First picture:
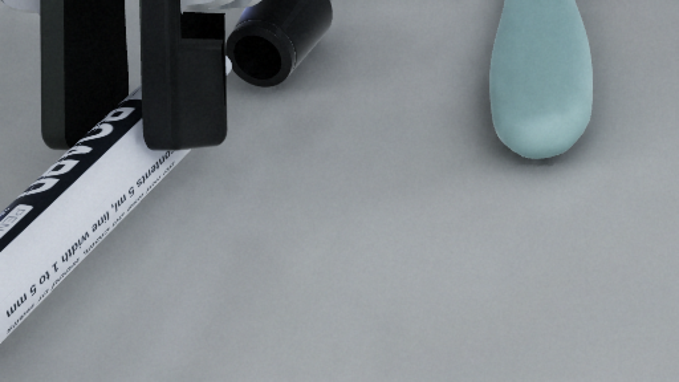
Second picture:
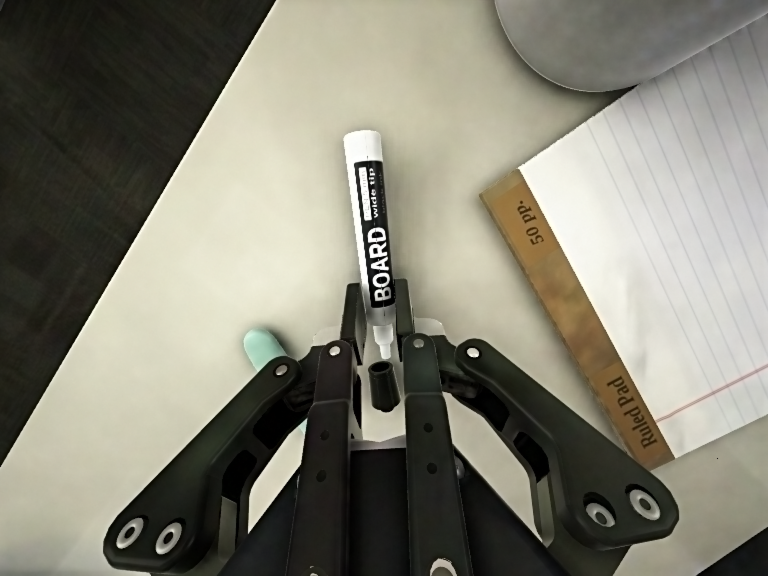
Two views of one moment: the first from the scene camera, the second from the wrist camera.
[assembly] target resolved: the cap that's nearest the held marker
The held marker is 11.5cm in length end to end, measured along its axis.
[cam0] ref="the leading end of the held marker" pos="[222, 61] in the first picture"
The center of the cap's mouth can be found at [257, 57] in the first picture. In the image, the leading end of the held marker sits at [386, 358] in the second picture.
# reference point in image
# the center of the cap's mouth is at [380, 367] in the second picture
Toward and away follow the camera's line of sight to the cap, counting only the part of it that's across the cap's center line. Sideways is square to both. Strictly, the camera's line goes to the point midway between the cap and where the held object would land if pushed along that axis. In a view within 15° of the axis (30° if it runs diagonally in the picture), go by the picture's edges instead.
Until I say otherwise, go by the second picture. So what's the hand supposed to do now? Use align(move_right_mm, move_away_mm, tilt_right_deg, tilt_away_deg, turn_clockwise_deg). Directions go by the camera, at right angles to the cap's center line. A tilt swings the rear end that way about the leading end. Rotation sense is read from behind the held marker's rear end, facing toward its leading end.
align(-4.3, 3.5, -3, 5, 0)
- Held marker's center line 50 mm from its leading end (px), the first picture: [108, 172]
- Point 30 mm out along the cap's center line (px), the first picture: [204, 130]
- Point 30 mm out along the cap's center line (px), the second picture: [372, 319]
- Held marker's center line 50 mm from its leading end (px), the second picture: [377, 274]
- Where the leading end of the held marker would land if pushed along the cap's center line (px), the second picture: [388, 368]
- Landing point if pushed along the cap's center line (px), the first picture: [234, 46]
